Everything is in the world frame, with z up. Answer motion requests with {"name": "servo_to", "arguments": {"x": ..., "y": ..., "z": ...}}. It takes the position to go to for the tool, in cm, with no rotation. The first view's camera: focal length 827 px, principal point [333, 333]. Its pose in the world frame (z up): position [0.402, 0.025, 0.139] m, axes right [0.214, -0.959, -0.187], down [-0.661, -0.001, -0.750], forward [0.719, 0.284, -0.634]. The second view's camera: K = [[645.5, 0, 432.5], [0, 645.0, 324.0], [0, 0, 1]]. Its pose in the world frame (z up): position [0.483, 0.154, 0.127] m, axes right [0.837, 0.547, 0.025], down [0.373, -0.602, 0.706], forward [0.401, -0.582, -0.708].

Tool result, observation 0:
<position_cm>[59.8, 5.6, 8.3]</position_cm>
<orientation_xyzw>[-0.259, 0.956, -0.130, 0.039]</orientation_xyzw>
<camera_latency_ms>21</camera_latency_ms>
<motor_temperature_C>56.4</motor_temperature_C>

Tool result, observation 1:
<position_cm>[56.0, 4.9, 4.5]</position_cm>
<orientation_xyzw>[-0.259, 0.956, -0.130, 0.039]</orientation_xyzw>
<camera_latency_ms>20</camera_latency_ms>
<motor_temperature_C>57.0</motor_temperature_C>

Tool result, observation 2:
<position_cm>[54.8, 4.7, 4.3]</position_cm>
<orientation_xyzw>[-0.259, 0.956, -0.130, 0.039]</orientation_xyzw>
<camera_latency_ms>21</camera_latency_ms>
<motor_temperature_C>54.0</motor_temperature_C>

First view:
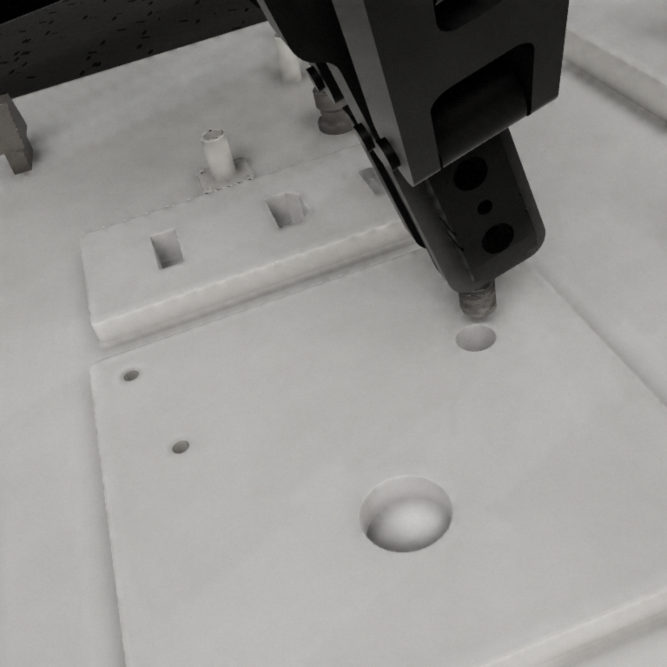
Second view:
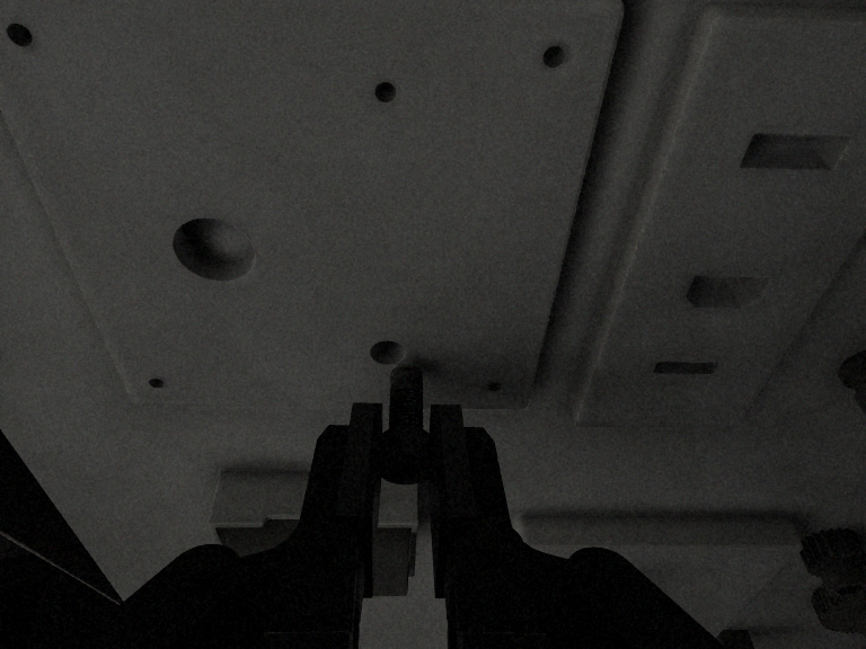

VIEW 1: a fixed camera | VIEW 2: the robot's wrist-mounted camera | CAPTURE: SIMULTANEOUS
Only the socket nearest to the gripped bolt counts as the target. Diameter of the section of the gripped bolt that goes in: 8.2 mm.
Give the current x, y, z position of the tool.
[54.8, 4.7, 4.3]

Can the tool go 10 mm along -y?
{"name": "servo_to", "arguments": {"x": 54.8, "y": 3.7, "z": 4.3}}

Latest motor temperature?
54.0 C

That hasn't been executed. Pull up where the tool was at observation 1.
[56.0, 4.9, 4.5]
